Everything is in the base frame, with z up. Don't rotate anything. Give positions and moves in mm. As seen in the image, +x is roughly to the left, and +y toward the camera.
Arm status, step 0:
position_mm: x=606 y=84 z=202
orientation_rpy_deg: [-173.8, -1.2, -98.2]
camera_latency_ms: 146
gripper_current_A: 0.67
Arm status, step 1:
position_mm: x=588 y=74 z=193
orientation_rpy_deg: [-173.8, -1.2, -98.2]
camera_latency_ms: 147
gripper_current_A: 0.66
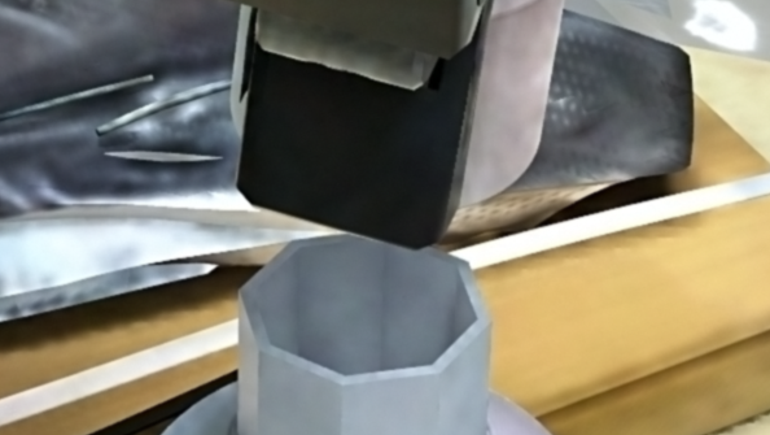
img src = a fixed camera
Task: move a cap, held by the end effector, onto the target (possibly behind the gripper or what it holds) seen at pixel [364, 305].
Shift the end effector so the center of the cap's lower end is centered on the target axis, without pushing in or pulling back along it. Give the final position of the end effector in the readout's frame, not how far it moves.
x=589 y=77 z=193

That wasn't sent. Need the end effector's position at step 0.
x=606 y=84 z=202

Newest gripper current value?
0.66 A
